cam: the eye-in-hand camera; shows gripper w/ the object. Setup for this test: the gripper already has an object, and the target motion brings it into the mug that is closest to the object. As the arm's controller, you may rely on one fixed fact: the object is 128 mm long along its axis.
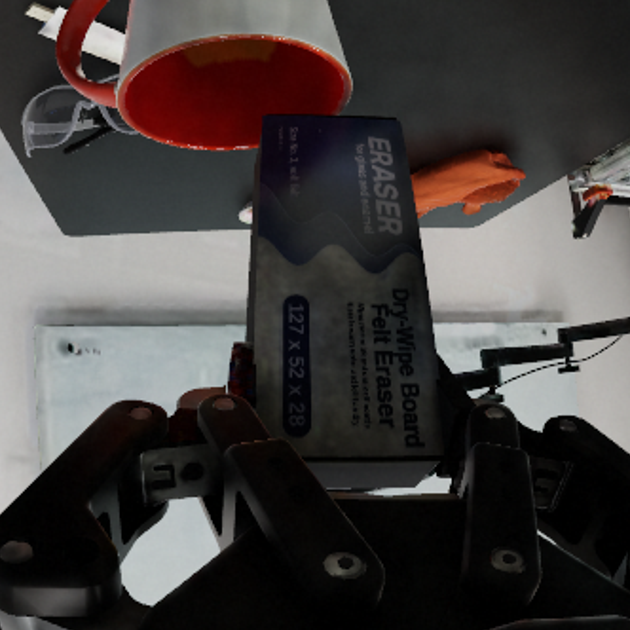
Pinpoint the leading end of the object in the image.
(323, 141)

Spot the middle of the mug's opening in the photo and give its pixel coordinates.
(234, 103)

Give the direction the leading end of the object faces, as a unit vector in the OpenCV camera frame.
[0.02, -0.86, 0.51]

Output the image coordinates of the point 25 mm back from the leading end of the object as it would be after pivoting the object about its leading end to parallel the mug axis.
(330, 201)

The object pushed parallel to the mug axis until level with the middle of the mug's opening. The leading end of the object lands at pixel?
(319, 109)

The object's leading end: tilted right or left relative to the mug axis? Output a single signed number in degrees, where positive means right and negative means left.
2

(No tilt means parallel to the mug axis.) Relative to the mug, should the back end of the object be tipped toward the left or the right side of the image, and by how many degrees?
Toward the right side, 2 degrees

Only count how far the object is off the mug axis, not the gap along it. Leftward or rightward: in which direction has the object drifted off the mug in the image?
Rightward

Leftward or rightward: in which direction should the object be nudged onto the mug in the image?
Leftward

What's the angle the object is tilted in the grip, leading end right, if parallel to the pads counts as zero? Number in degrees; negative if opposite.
-2

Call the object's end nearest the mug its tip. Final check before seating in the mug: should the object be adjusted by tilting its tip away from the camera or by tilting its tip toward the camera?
It should be adjusted by tilting its tip 24° toward the camera.

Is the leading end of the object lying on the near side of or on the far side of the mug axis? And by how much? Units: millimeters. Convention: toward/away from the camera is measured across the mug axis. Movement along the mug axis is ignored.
Far side, 11.4 mm

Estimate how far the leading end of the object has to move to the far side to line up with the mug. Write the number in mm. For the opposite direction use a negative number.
-11.4
